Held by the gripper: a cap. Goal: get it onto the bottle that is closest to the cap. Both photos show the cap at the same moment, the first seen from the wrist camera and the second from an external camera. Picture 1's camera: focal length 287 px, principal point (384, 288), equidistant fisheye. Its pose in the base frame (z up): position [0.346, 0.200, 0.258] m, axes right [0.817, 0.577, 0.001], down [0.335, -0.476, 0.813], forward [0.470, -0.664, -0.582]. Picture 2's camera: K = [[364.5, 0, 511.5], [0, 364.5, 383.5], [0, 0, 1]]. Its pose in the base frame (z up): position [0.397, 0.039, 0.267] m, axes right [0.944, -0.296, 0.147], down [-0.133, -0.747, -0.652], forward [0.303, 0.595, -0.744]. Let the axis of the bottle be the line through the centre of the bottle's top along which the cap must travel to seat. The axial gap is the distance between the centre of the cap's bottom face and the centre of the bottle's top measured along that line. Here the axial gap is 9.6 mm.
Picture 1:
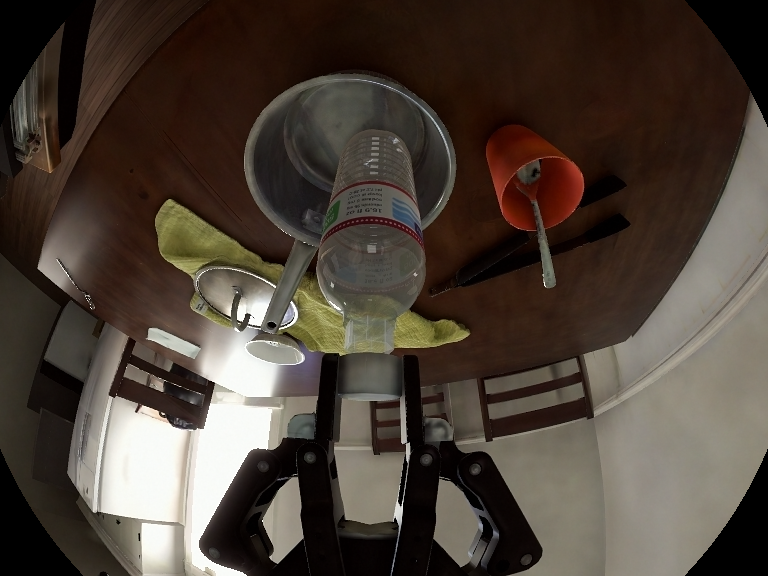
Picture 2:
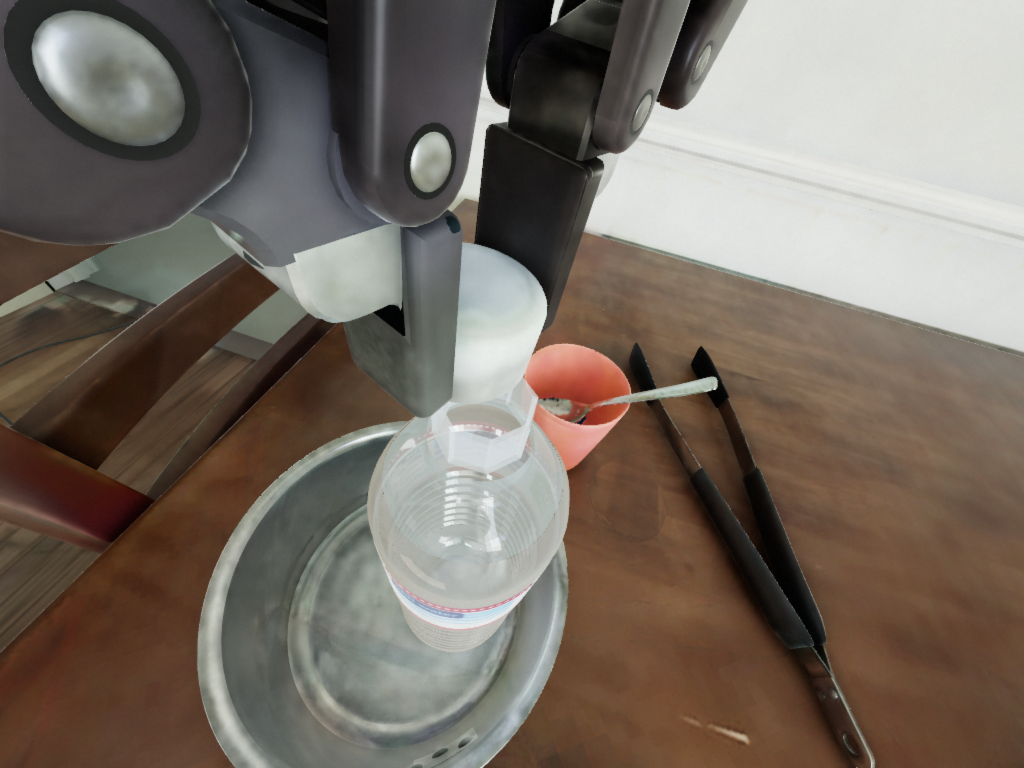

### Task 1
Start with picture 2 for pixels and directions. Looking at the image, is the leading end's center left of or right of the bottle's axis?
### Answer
Left

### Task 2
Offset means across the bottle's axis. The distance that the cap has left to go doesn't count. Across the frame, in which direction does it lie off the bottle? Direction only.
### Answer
left

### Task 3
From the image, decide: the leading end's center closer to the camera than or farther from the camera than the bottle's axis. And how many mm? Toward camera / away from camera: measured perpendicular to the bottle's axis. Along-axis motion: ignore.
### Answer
6.0 mm farther

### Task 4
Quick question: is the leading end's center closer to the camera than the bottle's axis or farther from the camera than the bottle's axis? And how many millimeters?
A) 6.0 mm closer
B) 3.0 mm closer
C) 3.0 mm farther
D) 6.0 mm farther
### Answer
D

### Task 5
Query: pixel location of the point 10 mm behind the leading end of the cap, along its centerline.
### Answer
(467, 313)

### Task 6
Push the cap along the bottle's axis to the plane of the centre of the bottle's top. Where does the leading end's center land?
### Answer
(459, 376)

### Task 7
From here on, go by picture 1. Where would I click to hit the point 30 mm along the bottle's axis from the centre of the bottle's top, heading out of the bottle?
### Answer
(367, 409)

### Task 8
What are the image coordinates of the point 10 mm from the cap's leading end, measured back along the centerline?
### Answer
(368, 382)

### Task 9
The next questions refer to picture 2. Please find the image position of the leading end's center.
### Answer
(461, 347)

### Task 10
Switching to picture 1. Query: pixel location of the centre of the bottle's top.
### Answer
(368, 349)

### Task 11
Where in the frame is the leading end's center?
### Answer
(369, 361)

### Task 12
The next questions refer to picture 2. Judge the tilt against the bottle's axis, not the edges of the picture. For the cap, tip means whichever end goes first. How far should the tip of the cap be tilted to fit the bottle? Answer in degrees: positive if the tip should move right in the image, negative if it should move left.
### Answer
+5°

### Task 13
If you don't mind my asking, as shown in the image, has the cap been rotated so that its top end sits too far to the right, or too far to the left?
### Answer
Its top end sits 5° too far to the right.

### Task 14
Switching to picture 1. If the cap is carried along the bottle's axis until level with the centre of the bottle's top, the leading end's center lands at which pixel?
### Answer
(369, 342)

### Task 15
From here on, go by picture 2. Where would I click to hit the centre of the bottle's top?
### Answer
(486, 398)

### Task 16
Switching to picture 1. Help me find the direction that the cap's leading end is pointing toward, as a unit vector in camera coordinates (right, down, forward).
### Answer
[0.00, -0.87, 0.49]

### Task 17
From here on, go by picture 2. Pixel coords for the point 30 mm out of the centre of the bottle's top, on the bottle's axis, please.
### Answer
(503, 287)

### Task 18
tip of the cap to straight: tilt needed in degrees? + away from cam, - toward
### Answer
-4°

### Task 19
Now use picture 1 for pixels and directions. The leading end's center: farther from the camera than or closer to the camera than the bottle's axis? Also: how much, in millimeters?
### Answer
9.0 mm closer

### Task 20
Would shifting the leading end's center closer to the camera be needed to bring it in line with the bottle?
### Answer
No
